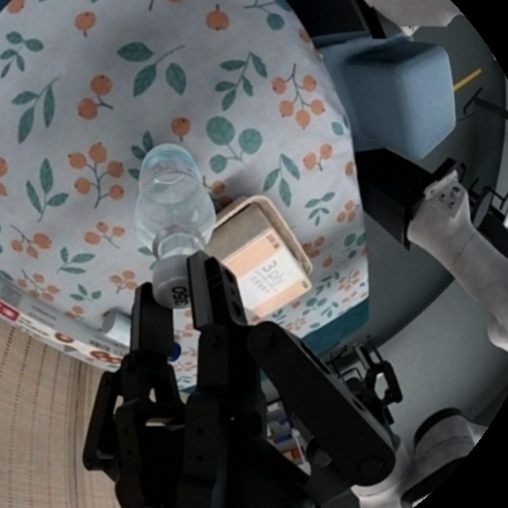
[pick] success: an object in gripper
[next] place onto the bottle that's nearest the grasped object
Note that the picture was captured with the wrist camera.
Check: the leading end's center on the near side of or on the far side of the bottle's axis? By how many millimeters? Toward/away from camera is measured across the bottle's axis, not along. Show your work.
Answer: Leading end at [179, 272], bottle at [181, 263]
Gap along the axis ≈ 6.4 mm
Pushed straight on, it lands at [178, 264]
Its miss has a component of 0.3 px to the far side
Scale that way ≈ 1.33 px/mm
Offset = 0.3 / 1.33 = 0.2 mm
So: Far side, 0.2 mm

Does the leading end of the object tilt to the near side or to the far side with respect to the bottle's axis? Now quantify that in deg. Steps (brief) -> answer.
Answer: If it were straight, the object would be seen about 45° from end-on
It's seen about 53° from end-on
Its rear end leans 53 - 45 = 8° to the far side, so its leading end points to the near side
So: Near side, 8 degrees

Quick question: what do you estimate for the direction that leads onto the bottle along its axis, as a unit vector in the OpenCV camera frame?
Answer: [-0.18, -0.58, 0.79]

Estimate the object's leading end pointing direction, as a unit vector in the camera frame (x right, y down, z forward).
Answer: [-0.17, -0.69, 0.70]

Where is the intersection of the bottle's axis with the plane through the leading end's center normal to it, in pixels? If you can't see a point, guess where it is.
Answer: [183, 271]

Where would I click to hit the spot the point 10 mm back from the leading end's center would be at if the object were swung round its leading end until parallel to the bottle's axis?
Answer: [181, 286]

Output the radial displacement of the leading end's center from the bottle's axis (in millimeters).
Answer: 1.8 mm
